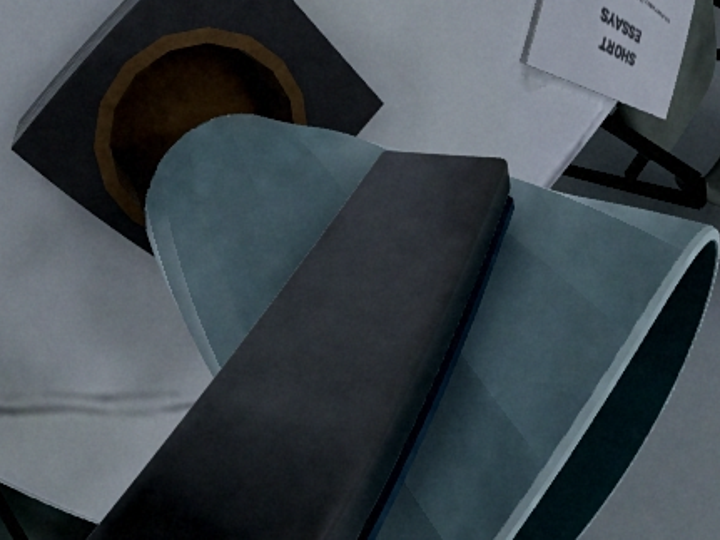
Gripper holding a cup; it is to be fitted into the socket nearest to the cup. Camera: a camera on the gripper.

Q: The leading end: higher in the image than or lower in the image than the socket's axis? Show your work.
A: Leading end at (232, 204), socket at (205, 140)
Gap along the axis ≈ 30.1 mm
Pushed straight in, it lands at (208, 169)
Its miss has a component of 28.7 px toward the bottom of the picture
Scale that way ≈ 2.61 px/mm
Offset = 28.7 / 2.61 = 11.0 mm
Answer: lower

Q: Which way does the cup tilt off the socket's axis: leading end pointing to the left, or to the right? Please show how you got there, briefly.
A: Leading end at (232, 204)
50 mm back along its center line: (328, 279)
If it were straight, that would be at (298, 289)
The difference has a component of 32.7 px to the right
At about 3.95 px/mm, that's 32.7 / 3.95 = 8.3 mm
Its back end leans asin(8.3 / 50) = 10° that way, so its leading end points to the left
Answer: left
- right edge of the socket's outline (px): (295, 124)
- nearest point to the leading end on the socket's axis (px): (230, 171)
